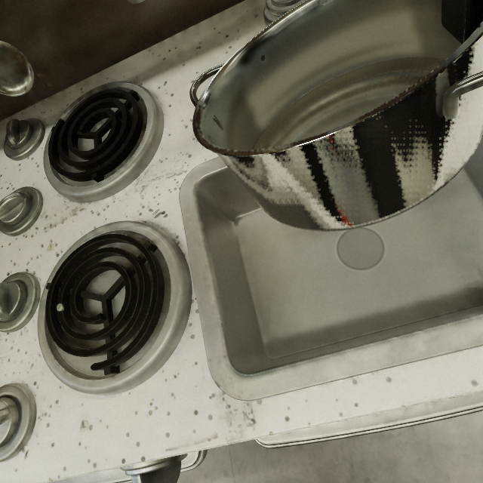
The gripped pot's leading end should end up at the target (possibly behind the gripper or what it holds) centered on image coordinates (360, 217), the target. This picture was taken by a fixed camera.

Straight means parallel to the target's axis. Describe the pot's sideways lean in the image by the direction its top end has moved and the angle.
Left, 16°
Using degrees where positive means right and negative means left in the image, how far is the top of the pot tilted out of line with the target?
-16°
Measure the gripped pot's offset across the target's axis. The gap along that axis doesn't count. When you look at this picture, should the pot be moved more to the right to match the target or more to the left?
right
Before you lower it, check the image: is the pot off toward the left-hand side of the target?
Yes
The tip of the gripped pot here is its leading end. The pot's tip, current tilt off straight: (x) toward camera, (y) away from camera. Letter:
x
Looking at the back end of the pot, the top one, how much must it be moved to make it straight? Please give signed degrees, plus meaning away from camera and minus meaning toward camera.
-16°
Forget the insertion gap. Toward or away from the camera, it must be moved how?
Toward the camera
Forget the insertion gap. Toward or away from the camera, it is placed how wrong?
Too far away from the camera
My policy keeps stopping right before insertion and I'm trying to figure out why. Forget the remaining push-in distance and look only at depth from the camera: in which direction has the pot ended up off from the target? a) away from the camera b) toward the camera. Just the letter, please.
a
